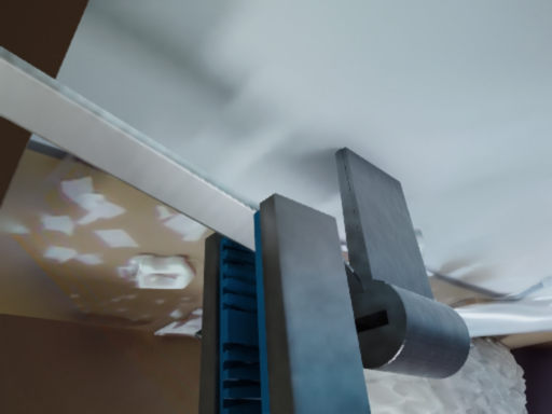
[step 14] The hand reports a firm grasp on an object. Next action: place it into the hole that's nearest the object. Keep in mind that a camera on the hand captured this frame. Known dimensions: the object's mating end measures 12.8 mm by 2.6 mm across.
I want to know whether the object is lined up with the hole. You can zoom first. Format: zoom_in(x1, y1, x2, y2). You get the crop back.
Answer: zoom_in(310, 230, 430, 350)
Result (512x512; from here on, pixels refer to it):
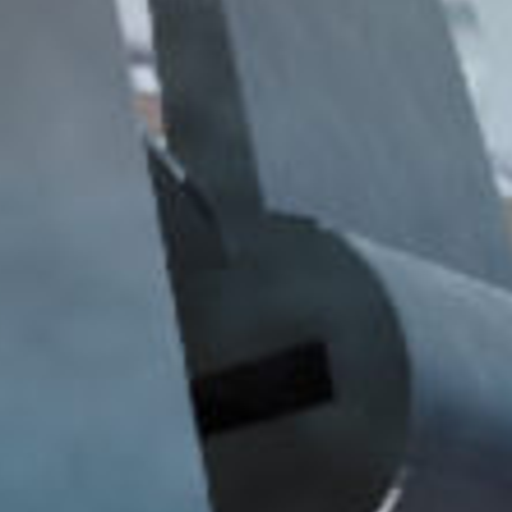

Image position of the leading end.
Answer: (233, 270)

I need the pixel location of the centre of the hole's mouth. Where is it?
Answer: (247, 393)

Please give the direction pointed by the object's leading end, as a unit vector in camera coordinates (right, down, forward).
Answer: [0.75, 0.47, 0.47]

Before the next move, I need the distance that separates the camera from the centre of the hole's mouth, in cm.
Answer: 14.4 cm

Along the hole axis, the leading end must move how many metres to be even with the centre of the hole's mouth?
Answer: 0.0064 m

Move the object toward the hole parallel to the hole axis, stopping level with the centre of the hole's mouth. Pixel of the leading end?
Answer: (283, 286)

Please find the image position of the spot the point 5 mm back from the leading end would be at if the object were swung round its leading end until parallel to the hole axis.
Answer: (192, 256)

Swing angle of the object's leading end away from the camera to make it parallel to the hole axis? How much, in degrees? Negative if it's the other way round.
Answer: 6.7

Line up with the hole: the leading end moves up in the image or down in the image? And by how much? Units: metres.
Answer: 0.0086 m down

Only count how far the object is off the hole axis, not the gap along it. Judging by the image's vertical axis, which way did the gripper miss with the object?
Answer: Up

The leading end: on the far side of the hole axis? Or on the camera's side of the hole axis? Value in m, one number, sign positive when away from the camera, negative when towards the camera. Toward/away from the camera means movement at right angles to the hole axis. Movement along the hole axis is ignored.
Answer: -0.0008

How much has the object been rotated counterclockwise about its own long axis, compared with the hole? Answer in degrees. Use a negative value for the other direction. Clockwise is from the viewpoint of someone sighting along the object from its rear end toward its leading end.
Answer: 17.3

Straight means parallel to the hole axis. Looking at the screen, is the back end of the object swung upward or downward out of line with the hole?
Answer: upward
